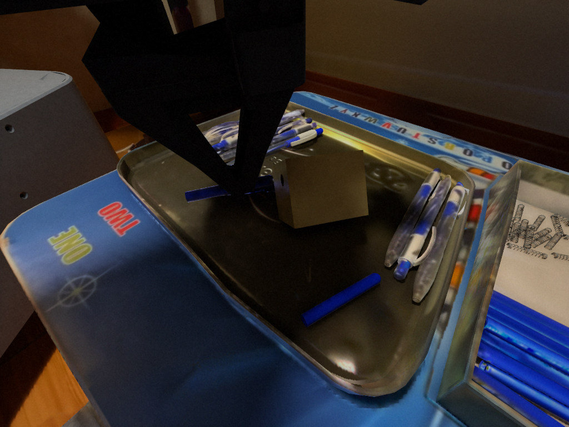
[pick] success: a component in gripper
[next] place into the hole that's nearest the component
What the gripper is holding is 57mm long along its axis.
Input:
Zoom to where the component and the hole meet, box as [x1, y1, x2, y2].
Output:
[210, 130, 310, 230]
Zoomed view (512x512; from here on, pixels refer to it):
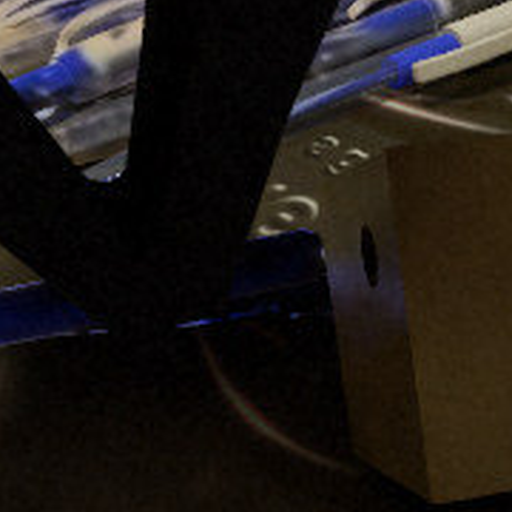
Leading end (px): [323, 252]
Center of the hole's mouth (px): [369, 255]
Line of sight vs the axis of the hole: 77°
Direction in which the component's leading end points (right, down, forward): [0.96, -0.23, 0.16]
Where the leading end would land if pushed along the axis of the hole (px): [351, 248]
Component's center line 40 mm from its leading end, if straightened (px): [11, 294]
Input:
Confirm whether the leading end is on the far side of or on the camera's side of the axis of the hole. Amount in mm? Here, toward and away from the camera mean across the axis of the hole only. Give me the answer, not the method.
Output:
Far side, 9.9 mm
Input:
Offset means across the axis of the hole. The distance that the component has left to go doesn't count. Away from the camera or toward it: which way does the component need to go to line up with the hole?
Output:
toward
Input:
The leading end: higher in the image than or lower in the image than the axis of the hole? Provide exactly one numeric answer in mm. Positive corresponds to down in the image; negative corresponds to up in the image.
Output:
-1.3
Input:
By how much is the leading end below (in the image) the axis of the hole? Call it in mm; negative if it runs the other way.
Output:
-1.3
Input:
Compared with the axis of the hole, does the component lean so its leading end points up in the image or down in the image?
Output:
Up
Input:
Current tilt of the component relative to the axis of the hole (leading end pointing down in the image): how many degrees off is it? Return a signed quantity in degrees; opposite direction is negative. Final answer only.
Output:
-4
